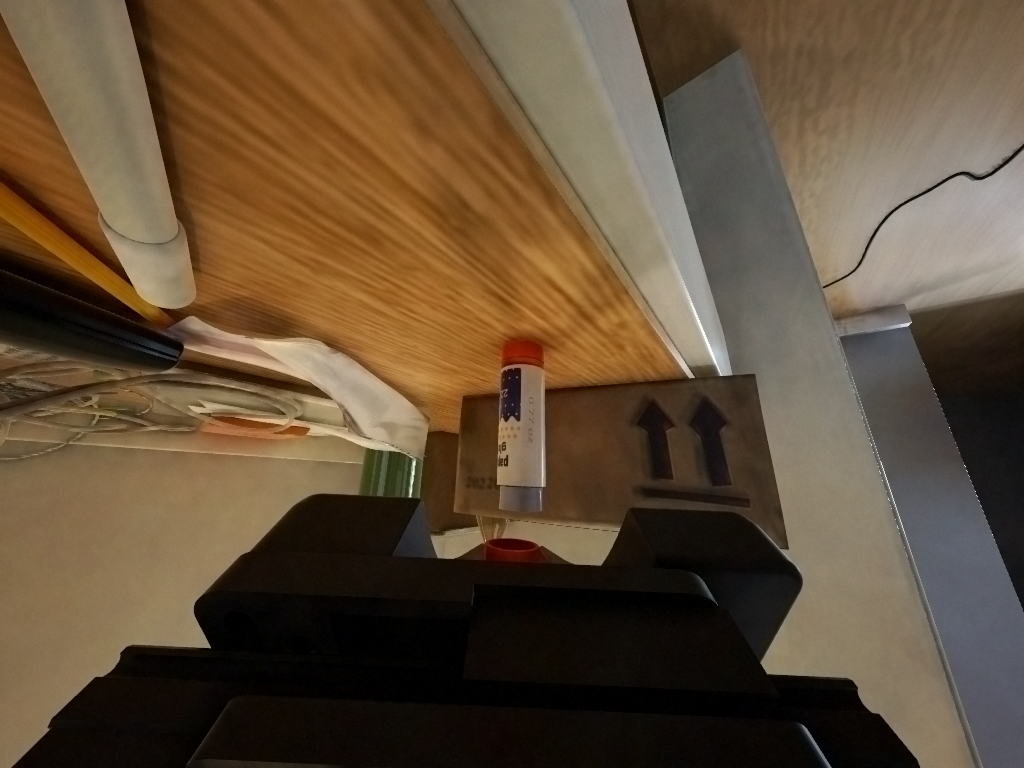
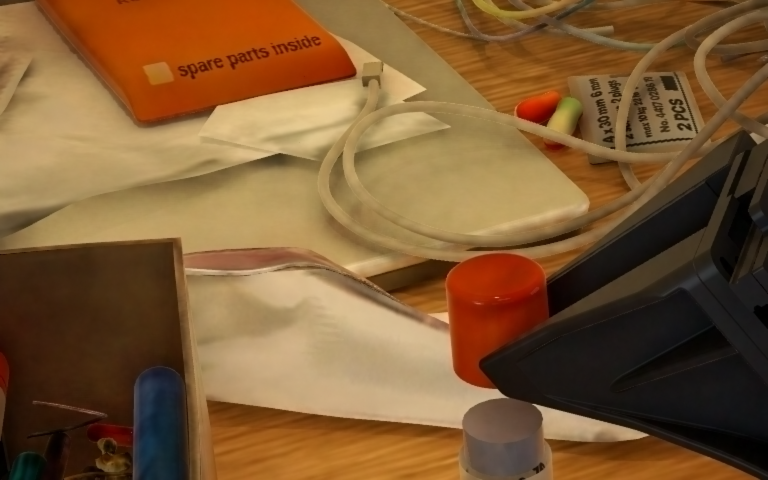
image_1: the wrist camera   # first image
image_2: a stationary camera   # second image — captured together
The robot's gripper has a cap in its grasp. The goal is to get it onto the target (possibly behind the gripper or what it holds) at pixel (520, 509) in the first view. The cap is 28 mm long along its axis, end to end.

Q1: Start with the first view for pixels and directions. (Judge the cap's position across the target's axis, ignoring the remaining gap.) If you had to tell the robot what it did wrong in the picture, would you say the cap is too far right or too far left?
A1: I'd say it's too far left.
